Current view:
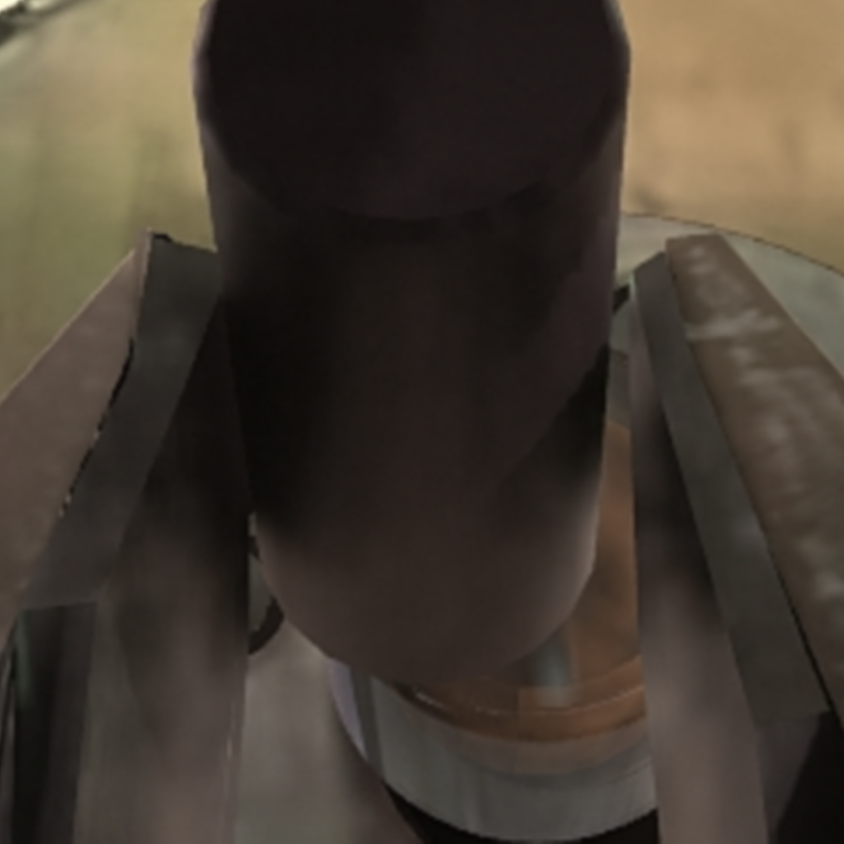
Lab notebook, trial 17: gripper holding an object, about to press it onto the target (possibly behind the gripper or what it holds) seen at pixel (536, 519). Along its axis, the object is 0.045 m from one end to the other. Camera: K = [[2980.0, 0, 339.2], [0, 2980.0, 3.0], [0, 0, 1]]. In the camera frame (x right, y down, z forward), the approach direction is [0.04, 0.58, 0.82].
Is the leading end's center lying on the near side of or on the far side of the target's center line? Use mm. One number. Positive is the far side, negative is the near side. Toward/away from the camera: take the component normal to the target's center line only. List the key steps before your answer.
Leading end at [426, 529], target at [536, 519]
Gap along the axis ≈ 5.8 mm
Pushed straight on, it lands at [427, 576]
Its miss has a component of 58.4 px to the near side
Scale that way ≈ 16.89 px/mm
Offset = 58.4 / 16.89 = 3.5 mm
So: -3.5
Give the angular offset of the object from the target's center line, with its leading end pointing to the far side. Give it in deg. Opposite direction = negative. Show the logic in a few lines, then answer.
If it were straight, the object would be seen about 25° from end-on
It's seen about 25° from end-on
Its top leans 25 - 25 = 0°
So: 0
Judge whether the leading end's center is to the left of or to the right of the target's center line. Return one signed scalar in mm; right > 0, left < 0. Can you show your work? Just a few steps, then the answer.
Leading end at [426, 529], target at [536, 519]
Gap along the axis ≈ 5.8 mm
Pushed straight on, it lands at [427, 576]
Its miss has a component of 108.3 px left
Scale that way ≈ 18.35 px/mm
Offset = 108.3 / 18.35 = 5.9 mm
So: -5.9
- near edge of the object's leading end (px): [423, 691]
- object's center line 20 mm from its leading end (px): [419, 345]
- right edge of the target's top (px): [758, 521]
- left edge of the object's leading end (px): [256, 527]
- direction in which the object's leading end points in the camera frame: [0.04, 0.58, 0.81]
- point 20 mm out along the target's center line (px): [542, 342]
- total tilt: 0°
